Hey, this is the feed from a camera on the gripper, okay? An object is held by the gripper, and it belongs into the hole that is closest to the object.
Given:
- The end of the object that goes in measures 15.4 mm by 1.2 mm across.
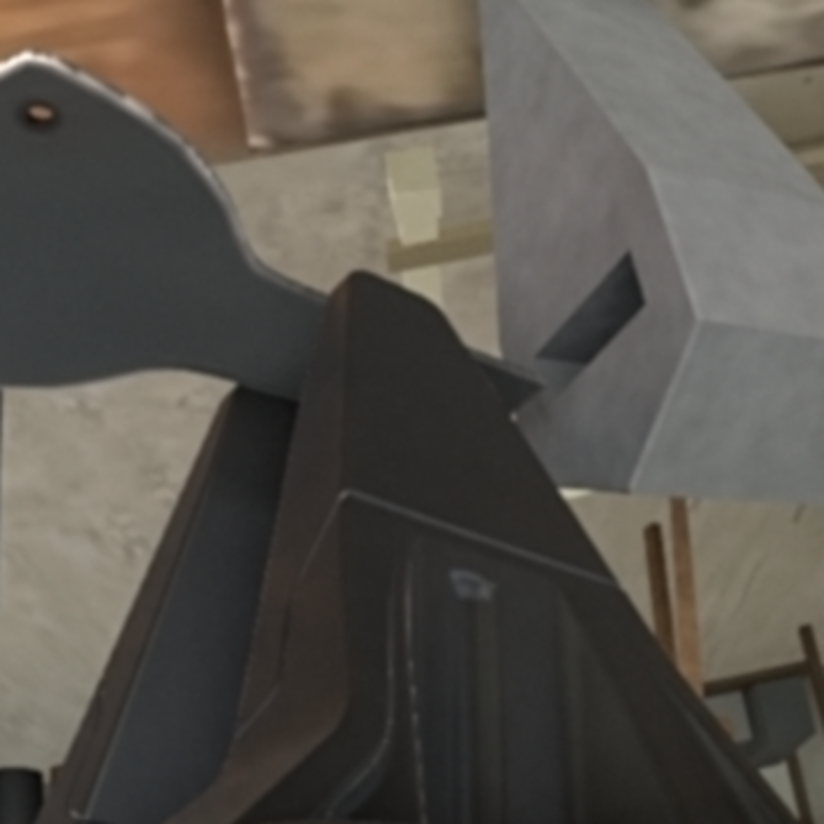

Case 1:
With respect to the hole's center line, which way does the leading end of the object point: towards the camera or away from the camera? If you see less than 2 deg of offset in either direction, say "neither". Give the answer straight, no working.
Away

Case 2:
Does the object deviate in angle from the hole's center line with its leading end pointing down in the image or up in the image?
Down

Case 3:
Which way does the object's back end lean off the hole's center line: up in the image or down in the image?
Up

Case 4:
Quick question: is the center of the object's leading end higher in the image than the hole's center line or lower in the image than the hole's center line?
Lower

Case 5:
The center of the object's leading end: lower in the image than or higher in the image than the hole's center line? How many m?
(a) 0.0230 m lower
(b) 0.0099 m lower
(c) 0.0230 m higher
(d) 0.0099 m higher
b

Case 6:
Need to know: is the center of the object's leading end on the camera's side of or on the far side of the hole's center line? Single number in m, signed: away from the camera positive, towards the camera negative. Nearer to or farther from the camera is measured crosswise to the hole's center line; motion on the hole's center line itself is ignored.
0.0061

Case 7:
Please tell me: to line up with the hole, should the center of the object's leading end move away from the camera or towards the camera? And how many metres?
0.0061 m towards

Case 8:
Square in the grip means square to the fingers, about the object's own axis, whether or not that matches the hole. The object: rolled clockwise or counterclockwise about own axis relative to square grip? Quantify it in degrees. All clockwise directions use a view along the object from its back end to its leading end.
0 deg
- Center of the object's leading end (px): (508, 413)
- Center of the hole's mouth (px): (586, 332)
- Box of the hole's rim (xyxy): [532, 248, 646, 410]
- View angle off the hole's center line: 57 deg
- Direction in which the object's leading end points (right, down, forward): [0.87, 0.30, 0.40]
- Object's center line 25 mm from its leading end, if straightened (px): (300, 389)
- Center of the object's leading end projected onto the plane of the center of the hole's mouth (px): (546, 417)
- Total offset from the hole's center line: 0.0116 m
